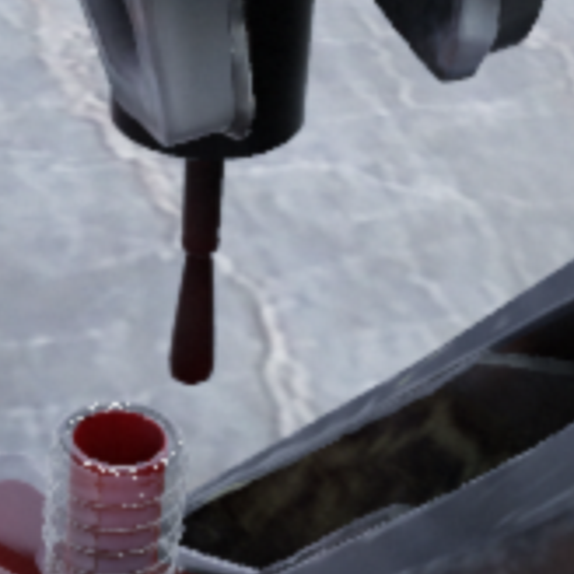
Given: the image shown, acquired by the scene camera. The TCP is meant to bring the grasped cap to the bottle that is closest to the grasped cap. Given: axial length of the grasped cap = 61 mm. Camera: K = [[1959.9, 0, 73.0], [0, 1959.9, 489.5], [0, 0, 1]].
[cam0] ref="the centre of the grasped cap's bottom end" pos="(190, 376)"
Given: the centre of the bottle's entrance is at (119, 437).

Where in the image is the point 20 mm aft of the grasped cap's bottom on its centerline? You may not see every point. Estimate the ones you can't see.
(201, 169)
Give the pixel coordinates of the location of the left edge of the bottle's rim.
(74, 434)
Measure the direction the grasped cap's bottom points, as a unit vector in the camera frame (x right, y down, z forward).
[-0.01, 0.78, 0.62]
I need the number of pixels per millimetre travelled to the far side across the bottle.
7.7
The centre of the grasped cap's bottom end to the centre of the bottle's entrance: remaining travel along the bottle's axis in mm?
0.4 mm
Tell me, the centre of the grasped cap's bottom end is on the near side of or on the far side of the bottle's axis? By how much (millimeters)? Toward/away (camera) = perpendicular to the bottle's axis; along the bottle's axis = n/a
Far side, 8.3 mm
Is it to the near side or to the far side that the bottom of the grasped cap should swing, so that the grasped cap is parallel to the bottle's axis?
Far side
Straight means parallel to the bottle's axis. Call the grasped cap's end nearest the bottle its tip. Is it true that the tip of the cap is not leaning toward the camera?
No
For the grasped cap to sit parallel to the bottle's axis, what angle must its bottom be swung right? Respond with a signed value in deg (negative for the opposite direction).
-1.1
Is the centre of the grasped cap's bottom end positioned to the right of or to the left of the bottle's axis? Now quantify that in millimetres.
Right, 5.7 mm
